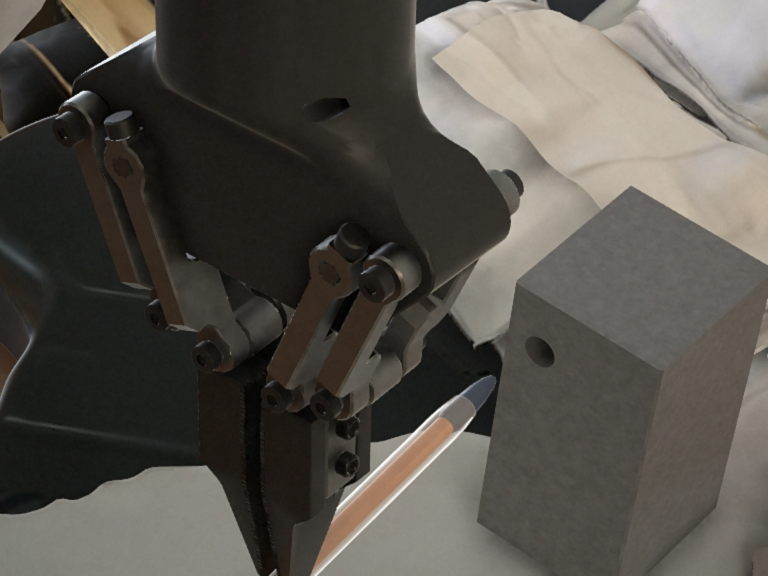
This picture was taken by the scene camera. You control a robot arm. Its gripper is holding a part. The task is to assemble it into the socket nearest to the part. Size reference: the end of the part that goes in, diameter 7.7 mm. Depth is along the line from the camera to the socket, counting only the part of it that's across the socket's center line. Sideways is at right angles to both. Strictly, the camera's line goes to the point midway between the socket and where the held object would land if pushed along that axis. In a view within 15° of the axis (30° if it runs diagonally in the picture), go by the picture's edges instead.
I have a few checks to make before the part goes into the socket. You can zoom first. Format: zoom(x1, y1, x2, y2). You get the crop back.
zoom(380, 280, 580, 480)
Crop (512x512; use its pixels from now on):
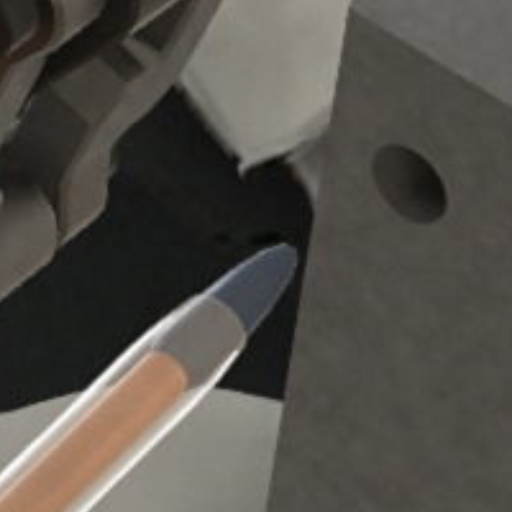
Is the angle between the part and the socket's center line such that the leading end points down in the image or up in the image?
up
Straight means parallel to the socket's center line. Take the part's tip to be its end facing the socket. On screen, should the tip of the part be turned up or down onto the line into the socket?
down
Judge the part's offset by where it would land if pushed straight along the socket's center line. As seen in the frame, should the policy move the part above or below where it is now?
Below
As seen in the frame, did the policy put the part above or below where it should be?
Above
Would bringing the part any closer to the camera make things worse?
Yes
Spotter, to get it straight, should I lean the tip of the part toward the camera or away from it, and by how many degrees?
Away from the camera, 4°
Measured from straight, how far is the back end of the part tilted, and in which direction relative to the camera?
4°, away from the camera
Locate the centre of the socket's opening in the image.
(409, 184)
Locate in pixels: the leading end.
(292, 249)
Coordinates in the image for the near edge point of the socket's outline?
(431, 165)
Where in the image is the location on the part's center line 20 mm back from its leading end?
(156, 382)
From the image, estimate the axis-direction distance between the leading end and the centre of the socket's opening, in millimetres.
17.2 mm
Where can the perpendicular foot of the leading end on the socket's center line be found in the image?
(296, 282)
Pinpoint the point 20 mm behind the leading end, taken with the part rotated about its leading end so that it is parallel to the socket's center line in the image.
(155, 366)
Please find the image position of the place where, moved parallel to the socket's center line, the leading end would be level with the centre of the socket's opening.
(405, 152)
